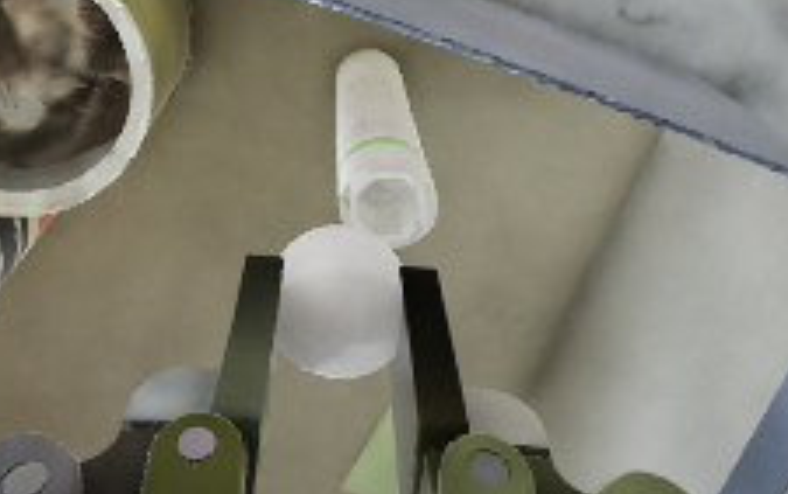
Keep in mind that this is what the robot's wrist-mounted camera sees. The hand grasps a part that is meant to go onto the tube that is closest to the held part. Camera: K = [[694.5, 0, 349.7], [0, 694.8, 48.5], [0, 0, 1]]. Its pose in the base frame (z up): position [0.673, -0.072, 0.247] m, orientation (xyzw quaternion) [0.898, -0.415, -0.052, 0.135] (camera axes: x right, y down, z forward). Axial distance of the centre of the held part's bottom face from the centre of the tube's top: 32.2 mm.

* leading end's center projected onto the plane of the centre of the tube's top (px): (338, 197)
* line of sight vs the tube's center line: 30°
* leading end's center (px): (338, 279)

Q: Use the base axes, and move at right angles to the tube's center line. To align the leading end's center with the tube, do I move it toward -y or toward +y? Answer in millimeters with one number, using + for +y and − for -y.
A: -11
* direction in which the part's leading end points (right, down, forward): [-0.03, -0.27, 0.96]
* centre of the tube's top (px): (388, 207)

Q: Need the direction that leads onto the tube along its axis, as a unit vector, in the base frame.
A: [0.00, 0.00, -1.00]
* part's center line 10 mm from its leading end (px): (339, 312)

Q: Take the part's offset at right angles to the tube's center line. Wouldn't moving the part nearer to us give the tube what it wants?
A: No

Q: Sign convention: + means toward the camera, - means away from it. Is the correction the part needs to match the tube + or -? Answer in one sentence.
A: The correction is -.
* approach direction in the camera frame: [-0.02, -0.29, 0.96]

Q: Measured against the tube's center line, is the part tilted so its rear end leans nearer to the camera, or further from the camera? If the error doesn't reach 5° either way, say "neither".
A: neither
